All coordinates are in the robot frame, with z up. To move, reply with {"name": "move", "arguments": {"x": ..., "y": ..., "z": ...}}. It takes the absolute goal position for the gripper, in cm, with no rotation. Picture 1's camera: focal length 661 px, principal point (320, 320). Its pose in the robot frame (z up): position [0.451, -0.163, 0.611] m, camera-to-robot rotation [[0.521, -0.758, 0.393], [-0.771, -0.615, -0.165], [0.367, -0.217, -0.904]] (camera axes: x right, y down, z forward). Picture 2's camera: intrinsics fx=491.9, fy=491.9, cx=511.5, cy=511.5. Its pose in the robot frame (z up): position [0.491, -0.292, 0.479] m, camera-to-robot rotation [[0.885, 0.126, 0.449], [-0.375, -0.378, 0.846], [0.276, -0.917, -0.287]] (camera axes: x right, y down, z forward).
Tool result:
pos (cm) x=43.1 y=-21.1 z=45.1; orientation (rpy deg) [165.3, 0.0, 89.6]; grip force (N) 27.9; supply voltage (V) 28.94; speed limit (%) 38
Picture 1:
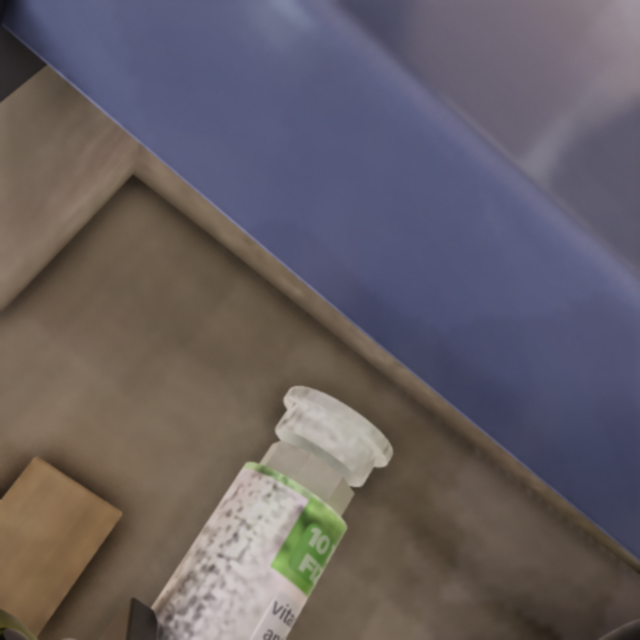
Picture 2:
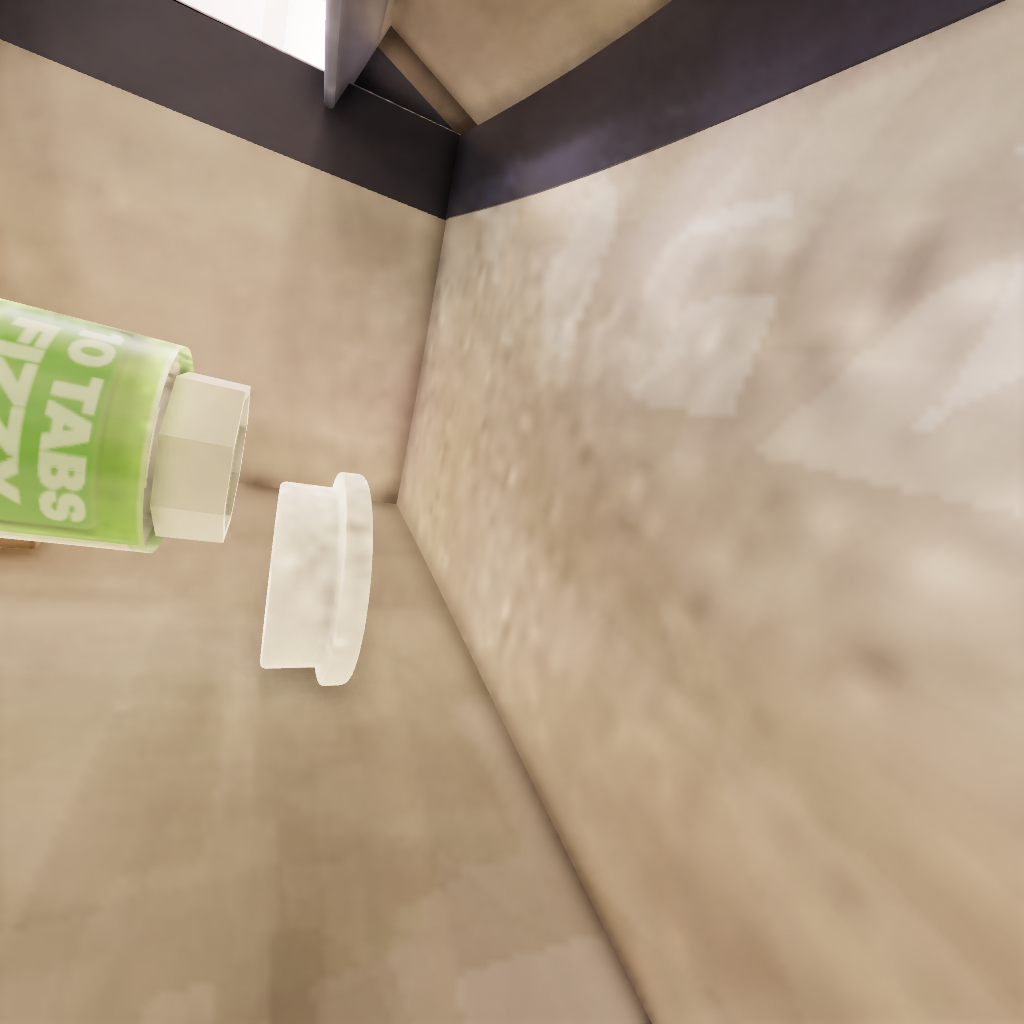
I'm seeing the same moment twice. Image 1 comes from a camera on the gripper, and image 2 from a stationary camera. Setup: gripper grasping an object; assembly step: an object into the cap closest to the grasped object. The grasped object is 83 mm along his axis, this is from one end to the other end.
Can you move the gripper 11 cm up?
{"name": "move", "arguments": {"x": 43.1, "y": -21.1, "z": 56.1}}

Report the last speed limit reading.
38%
